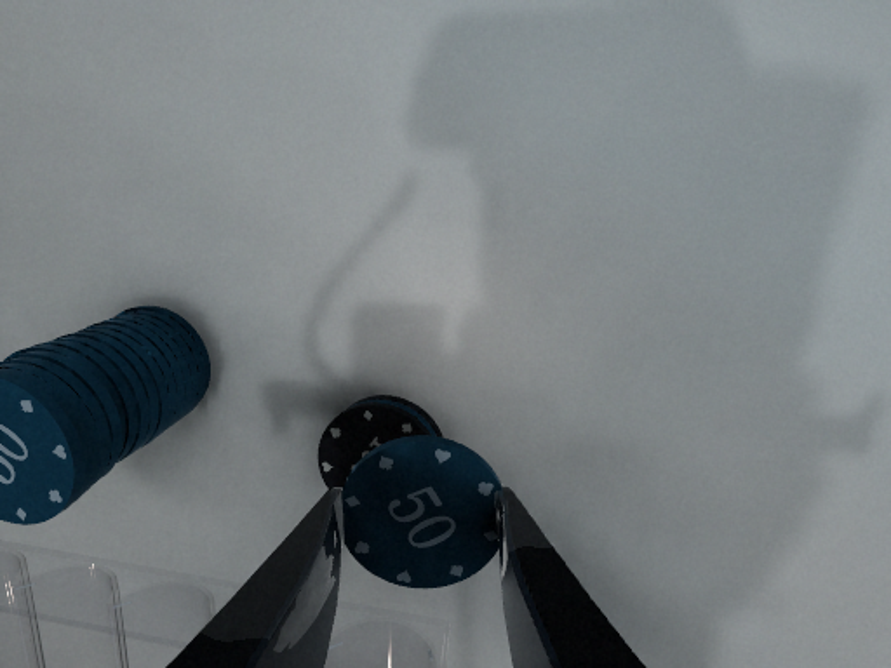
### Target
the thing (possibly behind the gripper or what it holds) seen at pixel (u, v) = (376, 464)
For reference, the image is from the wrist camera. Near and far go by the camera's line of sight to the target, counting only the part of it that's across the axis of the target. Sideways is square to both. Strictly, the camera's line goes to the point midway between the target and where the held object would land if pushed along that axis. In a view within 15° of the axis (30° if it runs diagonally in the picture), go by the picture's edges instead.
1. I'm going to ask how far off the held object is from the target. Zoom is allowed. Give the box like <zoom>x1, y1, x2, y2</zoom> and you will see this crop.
<zoom>210, 198, 680, 668</zoom>
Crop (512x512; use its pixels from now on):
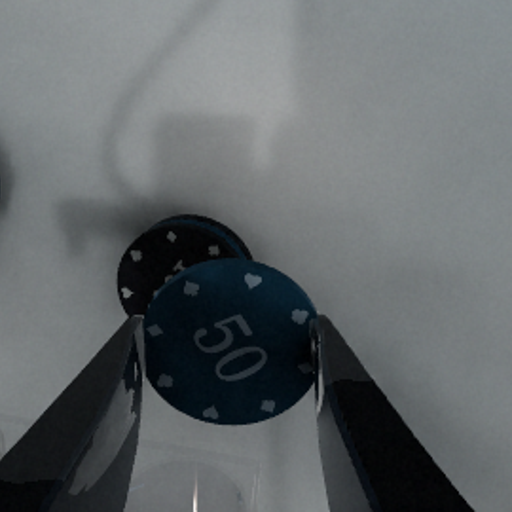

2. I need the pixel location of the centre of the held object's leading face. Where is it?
(231, 340)

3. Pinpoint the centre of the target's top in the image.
(181, 290)

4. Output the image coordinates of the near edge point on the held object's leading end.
(268, 265)

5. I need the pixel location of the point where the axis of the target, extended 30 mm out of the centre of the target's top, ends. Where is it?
(141, 358)

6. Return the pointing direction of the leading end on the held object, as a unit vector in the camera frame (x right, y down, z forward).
[0.01, -0.25, 0.97]

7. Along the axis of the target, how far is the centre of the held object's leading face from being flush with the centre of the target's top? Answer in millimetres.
30.4 mm

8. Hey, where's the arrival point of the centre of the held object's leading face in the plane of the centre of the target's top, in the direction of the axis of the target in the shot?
(253, 273)

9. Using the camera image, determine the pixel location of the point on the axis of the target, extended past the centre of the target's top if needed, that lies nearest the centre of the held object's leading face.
(140, 359)

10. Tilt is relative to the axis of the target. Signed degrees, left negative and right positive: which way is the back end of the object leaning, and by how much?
+8°

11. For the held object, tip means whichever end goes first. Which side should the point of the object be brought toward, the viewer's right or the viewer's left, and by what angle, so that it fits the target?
The viewer's right, 8°

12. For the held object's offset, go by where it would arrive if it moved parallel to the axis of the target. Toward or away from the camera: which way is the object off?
Toward the camera

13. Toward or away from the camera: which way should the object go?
Away from the camera

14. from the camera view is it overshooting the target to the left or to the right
to the right

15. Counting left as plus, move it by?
16.2 mm
